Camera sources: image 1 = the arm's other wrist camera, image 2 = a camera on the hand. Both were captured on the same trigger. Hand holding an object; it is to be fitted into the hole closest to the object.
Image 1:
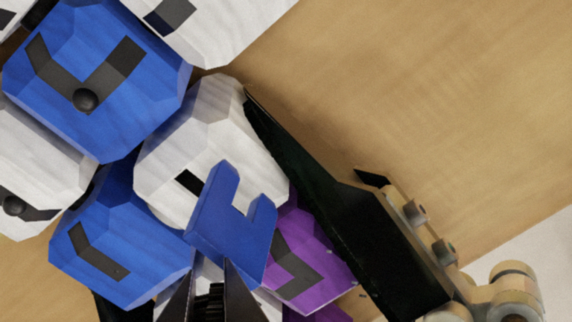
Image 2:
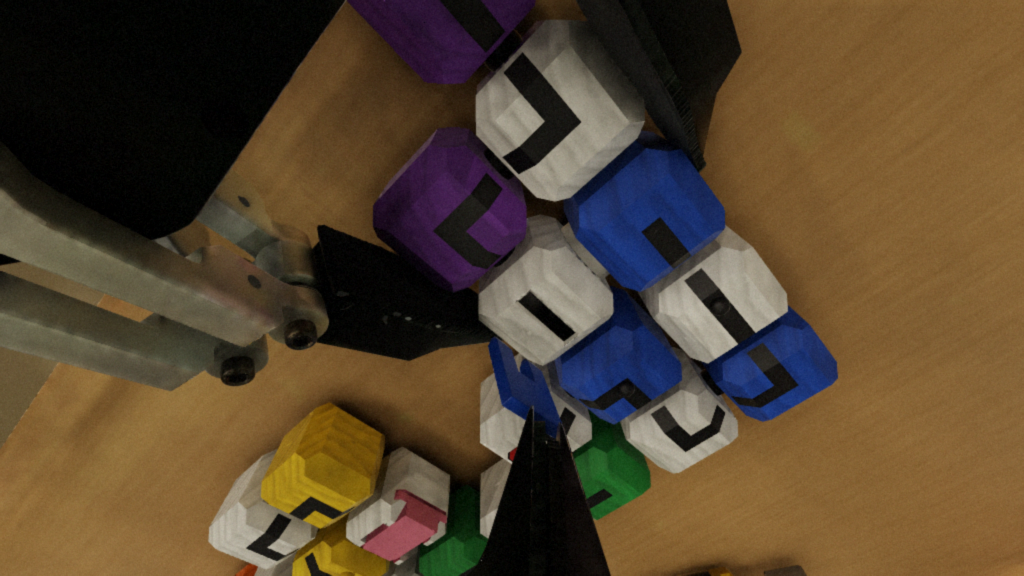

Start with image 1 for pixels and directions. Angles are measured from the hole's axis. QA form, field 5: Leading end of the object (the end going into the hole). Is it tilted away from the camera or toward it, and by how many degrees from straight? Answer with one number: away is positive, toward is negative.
-3°

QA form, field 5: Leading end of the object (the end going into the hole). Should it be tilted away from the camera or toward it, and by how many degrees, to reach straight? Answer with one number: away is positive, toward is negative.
3°
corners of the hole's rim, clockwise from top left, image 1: (173, 180), (186, 169), (244, 216), (231, 225)
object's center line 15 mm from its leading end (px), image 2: (526, 394)
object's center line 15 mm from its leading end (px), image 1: (231, 233)
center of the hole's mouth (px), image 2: (547, 318)
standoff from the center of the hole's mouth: 3.6 mm

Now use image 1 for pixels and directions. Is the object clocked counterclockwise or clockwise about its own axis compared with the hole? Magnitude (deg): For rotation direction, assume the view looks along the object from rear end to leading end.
counterclockwise, 1°
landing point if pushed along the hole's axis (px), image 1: (249, 171)
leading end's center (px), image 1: (248, 182)
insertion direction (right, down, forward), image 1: [0.00, -0.56, 0.83]
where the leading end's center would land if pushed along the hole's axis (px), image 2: (512, 343)

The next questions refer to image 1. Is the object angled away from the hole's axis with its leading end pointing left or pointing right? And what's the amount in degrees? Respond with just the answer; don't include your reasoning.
right, 8°

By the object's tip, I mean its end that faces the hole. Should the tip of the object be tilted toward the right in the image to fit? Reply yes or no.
no

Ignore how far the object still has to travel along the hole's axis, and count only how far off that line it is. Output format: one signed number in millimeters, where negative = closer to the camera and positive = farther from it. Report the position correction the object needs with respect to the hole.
8.4
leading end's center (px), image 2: (513, 352)
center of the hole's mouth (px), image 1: (209, 198)
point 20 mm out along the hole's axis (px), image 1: (197, 266)
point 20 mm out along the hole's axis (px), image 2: (559, 373)

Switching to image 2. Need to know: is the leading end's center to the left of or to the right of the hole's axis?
left

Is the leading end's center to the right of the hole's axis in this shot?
no

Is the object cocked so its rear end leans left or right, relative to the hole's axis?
right

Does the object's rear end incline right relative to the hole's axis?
yes
